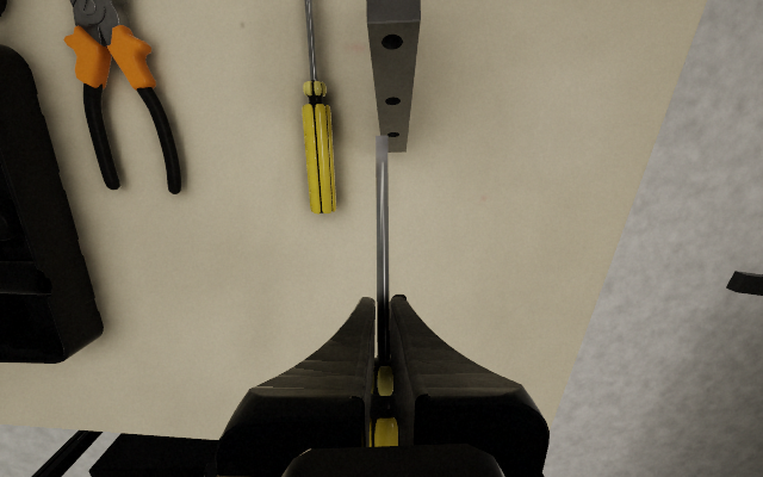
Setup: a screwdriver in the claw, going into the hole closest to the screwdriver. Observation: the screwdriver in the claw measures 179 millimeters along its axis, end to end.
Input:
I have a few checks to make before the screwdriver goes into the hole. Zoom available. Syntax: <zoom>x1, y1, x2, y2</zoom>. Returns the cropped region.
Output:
<zoom>310, 40, 460, 190</zoom>
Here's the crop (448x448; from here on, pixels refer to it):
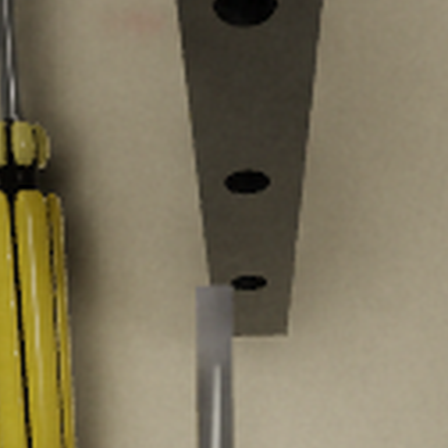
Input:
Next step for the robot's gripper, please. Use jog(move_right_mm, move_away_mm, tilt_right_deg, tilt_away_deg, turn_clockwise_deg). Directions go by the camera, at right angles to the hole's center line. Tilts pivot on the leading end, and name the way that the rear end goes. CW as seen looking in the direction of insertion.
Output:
jog(4.9, 5.3, 0, -1, 0)
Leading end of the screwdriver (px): (214, 286)
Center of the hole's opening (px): (247, 182)
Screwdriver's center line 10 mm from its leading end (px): (214, 359)
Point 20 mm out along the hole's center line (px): (249, 319)
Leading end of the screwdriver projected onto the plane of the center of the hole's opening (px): (212, 163)
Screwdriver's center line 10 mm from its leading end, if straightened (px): (215, 358)
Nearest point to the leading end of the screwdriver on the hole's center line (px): (249, 301)
